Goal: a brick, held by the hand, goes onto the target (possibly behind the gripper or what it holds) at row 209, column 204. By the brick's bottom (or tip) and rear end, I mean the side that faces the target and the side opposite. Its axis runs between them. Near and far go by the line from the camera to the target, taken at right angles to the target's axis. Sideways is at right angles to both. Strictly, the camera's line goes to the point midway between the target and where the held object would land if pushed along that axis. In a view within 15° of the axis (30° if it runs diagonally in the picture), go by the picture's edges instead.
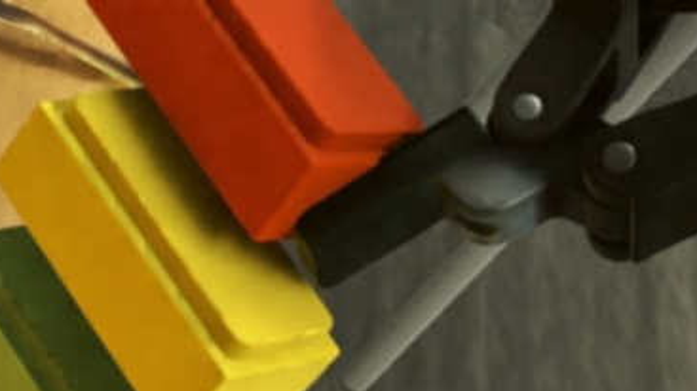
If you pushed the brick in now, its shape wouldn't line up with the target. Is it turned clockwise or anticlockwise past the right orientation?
It's turned clockwise past it.
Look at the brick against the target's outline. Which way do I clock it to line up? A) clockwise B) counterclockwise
B
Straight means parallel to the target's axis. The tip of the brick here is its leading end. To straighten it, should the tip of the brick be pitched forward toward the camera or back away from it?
The tip should be pitched back away from the camera.
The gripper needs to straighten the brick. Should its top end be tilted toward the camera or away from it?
toward
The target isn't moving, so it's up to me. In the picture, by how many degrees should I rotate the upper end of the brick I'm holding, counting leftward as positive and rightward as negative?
-3°
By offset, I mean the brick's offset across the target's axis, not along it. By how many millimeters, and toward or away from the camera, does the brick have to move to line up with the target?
19.8 mm toward the camera.
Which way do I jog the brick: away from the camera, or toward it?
toward
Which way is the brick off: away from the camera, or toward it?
away
